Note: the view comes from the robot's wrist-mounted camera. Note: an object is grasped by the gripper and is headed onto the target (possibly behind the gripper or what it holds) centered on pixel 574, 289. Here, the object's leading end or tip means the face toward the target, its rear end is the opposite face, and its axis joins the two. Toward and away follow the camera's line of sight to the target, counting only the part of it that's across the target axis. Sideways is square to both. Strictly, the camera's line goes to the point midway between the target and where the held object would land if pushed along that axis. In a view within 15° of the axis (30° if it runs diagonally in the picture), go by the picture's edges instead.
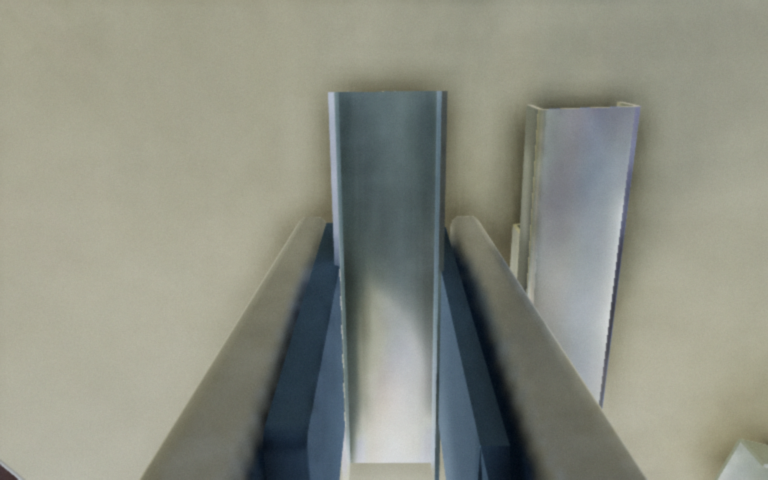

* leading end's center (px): (389, 293)
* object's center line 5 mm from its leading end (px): (389, 309)
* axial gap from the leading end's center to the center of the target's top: 4.2 mm
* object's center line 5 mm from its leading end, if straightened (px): (389, 311)
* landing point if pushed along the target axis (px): (389, 280)
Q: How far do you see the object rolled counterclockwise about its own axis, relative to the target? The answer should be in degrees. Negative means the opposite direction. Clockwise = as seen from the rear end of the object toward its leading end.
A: -1.3
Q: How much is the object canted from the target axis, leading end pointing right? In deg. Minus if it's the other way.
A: -1.5
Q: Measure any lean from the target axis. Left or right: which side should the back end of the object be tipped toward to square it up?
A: Left
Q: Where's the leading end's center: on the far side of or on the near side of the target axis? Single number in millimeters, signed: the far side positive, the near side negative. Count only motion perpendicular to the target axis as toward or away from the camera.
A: -11.2
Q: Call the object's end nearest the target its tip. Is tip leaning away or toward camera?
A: away
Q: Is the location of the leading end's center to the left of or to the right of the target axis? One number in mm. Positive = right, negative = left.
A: -22.9
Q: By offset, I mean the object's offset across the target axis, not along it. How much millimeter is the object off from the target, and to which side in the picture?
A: 22.9 mm to the left
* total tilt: 4.0°
